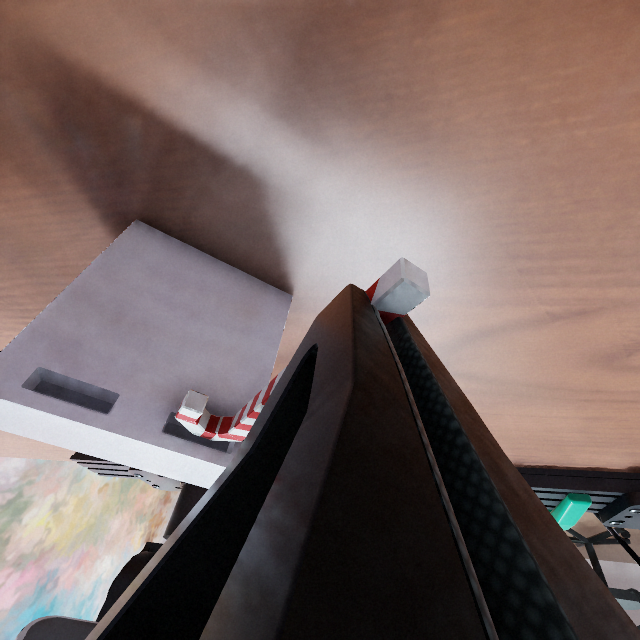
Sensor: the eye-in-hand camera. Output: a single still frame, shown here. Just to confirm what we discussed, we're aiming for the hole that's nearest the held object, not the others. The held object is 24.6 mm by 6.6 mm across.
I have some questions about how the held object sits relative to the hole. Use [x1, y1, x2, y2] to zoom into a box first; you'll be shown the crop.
[110, 240, 350, 480]
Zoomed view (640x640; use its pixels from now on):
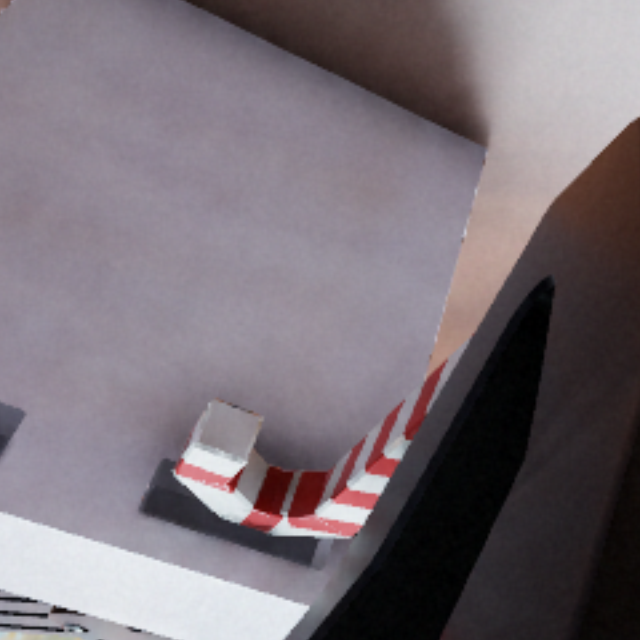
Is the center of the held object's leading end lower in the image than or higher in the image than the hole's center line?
Higher
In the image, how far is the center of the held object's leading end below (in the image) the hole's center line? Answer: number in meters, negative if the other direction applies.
-0.0014
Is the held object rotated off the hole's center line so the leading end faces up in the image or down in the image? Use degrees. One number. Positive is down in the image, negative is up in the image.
-1
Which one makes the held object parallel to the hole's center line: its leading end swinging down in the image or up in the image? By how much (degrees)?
Down, 1°
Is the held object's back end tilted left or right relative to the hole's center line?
Right
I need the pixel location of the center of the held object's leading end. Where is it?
x=254, y=504
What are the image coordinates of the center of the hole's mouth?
x=243, y=514
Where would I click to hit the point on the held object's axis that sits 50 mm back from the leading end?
x=403, y=348
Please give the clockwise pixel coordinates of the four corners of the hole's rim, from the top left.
x=162, y=456, x=340, y=517, x=323, y=571, x=135, y=512
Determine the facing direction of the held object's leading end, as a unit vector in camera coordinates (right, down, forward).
[-0.53, 0.53, 0.66]
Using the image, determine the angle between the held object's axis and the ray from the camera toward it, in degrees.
23°
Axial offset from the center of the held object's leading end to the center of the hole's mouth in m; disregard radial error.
0.0010 m
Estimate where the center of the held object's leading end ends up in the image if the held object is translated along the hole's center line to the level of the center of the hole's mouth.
x=252, y=506
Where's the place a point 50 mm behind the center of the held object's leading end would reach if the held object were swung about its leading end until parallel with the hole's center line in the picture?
x=377, y=335
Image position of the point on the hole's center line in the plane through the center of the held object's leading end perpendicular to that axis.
x=245, y=512
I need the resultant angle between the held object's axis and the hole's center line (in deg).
3°
